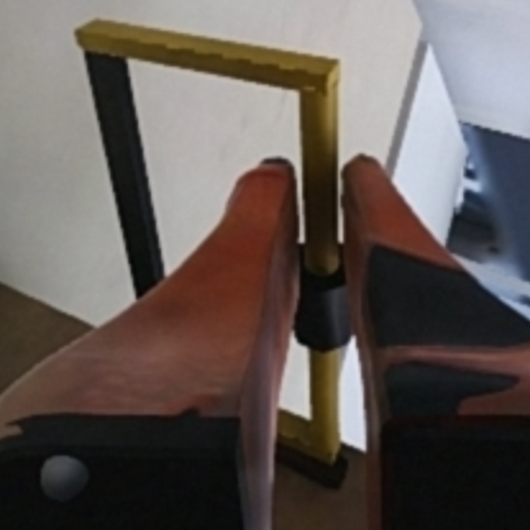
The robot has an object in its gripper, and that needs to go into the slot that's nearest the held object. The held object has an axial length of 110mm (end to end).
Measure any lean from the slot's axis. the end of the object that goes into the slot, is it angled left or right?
right
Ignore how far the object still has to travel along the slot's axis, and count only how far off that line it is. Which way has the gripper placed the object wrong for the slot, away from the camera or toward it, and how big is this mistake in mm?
Away from the camera, 2 mm.
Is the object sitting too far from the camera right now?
Yes
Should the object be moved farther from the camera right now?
No
